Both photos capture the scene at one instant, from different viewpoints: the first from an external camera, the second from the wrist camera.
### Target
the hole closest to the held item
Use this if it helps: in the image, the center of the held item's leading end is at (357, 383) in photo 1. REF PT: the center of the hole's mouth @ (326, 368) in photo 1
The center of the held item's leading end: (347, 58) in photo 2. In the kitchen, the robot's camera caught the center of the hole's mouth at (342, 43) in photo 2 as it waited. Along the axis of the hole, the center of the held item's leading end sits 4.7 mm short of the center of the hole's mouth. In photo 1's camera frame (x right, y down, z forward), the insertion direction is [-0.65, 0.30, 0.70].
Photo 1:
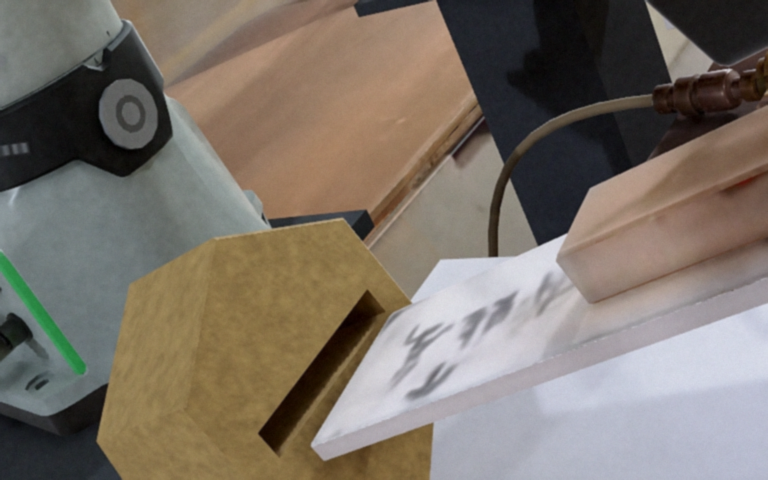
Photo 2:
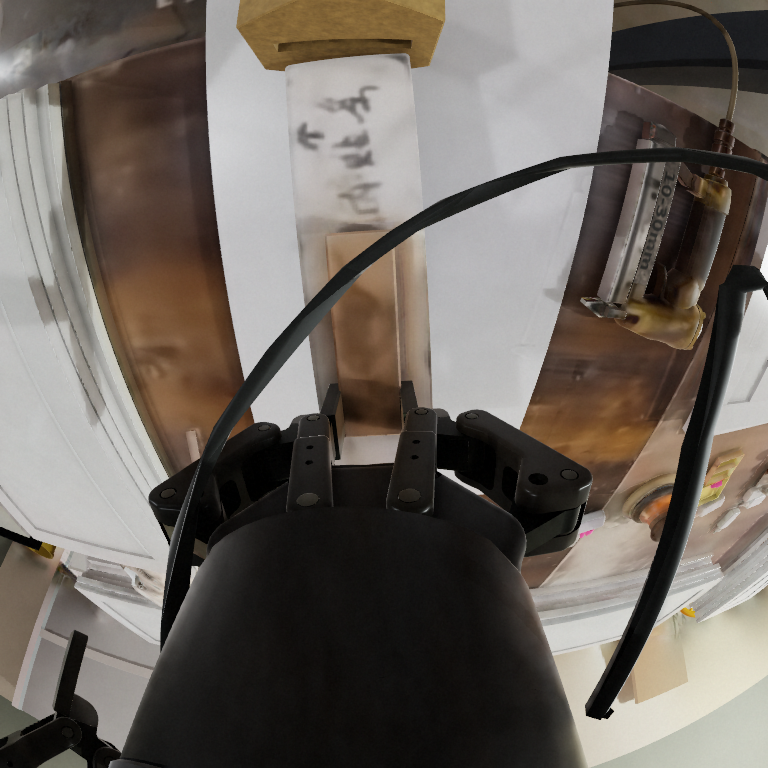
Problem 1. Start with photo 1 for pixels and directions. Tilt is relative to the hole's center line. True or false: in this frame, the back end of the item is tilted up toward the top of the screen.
True
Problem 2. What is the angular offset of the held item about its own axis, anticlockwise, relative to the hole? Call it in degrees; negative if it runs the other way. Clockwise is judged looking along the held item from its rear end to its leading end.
1
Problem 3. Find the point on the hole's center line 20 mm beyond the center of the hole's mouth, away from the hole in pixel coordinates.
(371, 351)
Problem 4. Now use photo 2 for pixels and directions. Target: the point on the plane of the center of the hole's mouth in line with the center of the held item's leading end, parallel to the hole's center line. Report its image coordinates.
(347, 51)
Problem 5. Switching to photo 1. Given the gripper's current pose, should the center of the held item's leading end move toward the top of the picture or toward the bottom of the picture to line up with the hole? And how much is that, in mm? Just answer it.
Up, 7 mm
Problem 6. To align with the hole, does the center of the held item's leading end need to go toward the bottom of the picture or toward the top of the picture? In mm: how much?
Up, 7 mm
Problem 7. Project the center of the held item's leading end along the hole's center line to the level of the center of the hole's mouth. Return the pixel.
(347, 386)
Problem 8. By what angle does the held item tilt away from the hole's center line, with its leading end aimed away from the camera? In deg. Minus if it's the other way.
-4
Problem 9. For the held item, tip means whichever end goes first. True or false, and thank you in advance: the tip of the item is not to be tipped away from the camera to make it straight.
False
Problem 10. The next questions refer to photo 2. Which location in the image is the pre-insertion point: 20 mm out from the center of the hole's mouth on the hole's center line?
(341, 78)
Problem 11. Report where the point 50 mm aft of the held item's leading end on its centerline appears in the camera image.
(353, 151)
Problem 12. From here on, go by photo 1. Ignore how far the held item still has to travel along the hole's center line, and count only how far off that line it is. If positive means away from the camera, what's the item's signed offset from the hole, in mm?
+5 mm
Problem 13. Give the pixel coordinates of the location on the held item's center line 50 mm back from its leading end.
(488, 330)
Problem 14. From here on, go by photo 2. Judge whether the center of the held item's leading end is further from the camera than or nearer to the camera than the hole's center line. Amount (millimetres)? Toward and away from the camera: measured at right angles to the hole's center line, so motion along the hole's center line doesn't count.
Further, 8 mm
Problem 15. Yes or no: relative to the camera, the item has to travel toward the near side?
Yes
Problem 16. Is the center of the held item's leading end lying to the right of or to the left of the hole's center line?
Right
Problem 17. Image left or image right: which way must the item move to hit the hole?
Image left
